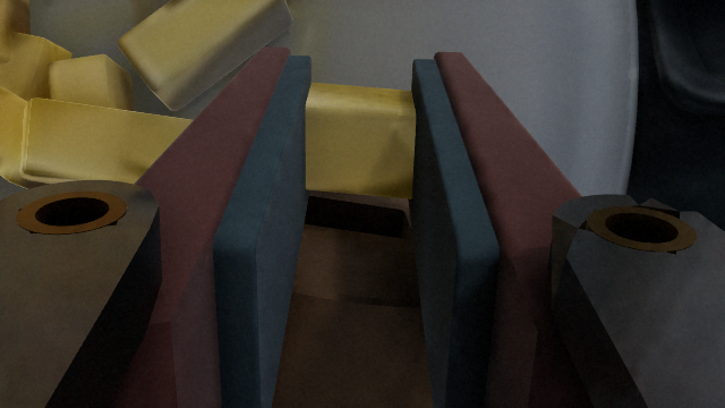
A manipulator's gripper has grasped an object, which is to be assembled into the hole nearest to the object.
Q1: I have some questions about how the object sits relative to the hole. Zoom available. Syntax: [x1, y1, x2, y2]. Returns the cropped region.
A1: [210, 50, 500, 340]
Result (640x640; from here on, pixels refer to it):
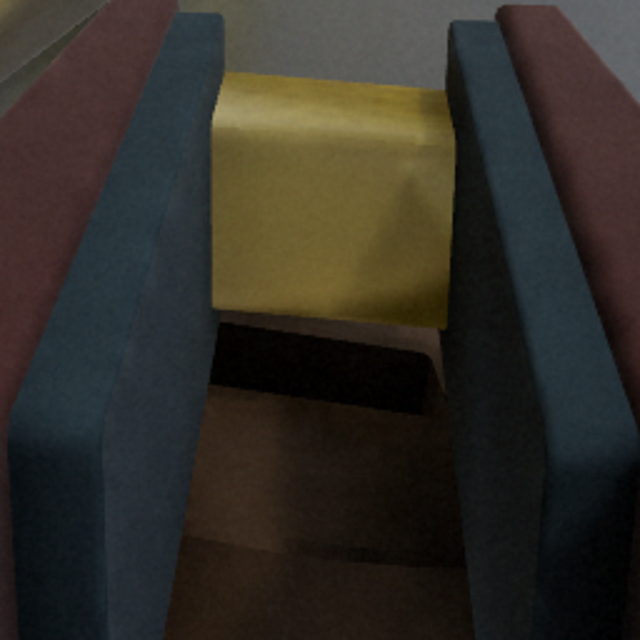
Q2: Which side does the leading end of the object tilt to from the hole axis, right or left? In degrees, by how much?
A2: Right, 6°
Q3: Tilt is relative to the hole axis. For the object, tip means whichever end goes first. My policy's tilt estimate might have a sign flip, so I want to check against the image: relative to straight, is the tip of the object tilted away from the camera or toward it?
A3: The tip is tilted away from the camera.
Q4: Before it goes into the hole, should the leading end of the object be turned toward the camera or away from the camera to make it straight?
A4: toward
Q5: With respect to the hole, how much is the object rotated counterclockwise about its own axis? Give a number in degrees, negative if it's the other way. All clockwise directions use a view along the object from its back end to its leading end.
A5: -6
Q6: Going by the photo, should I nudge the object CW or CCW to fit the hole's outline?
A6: Nudge it 6° CCW.
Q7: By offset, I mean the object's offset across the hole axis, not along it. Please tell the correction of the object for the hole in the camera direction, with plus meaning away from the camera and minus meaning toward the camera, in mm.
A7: +8 mm
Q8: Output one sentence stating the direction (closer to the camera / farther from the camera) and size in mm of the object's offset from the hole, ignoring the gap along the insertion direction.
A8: The object is 8 mm closer to the camera.
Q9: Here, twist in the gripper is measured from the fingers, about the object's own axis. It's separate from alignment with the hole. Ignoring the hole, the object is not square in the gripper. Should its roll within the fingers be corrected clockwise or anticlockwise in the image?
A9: Anticlockwise
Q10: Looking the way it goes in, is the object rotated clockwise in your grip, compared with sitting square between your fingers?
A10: Yes
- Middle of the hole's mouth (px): [291, 362]
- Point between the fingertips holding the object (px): [332, 170]
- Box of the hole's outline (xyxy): [133, 310, 452, 420]
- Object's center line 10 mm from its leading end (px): [322, 132]
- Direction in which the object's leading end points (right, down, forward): [-0.07, 0.92, 0.39]
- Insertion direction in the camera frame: [-0.17, 0.94, 0.28]
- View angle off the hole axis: 73°
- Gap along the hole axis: 8 mm
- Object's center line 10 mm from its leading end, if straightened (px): [338, 130]
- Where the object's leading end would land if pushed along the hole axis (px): [292, 398]
